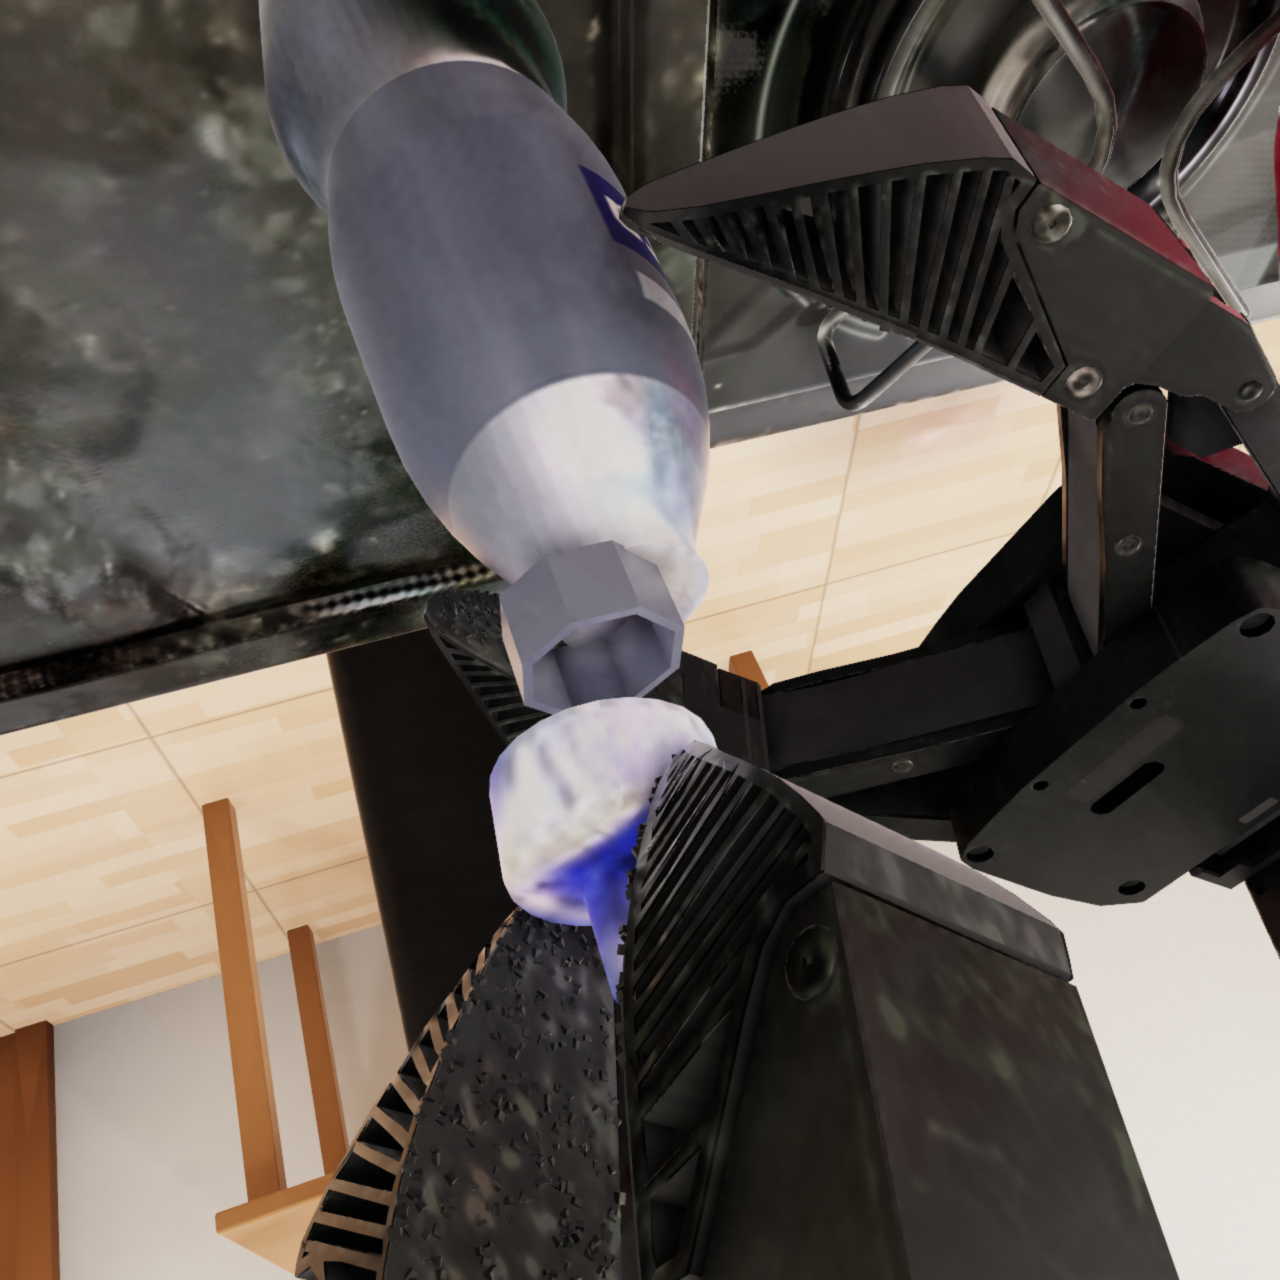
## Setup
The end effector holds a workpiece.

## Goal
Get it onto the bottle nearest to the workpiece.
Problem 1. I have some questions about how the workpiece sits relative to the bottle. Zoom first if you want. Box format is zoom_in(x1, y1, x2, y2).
zoom_in(360, 480, 790, 910)
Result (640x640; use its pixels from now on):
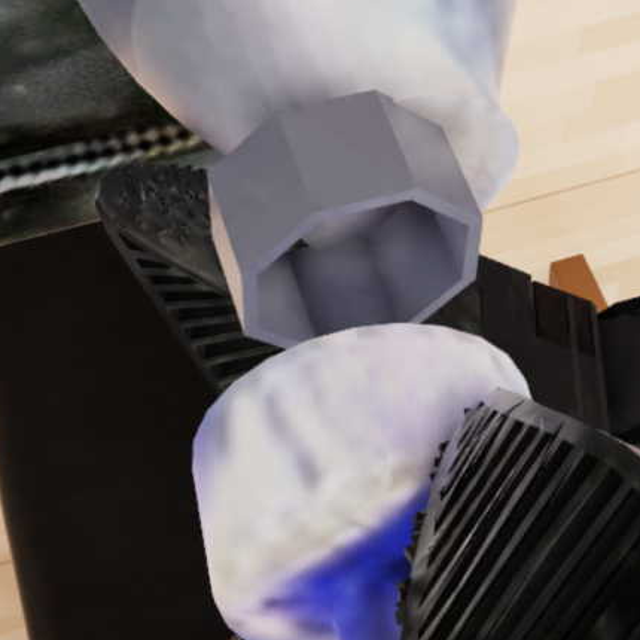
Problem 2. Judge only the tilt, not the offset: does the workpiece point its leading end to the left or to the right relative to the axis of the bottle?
Right
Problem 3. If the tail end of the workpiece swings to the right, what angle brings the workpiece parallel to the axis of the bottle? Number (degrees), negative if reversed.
+5.0
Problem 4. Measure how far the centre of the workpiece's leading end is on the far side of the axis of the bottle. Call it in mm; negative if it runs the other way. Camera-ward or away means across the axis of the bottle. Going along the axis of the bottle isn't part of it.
+0.1
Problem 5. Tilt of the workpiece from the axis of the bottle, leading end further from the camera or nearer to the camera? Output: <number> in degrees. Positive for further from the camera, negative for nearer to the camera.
+5.4
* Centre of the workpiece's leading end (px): [361, 428]
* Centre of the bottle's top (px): [363, 277]
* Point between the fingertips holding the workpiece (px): [377, 464]
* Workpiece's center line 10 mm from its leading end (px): [385, 525]
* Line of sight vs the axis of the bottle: 56.3°
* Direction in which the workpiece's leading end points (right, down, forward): [-0.22, -0.74, 0.64]
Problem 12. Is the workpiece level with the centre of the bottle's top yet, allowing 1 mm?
No
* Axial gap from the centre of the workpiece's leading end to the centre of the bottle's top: 14.8 mm
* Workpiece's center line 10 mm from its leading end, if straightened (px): [396, 527]
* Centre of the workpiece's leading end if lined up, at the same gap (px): [414, 408]
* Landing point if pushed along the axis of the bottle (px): [313, 296]
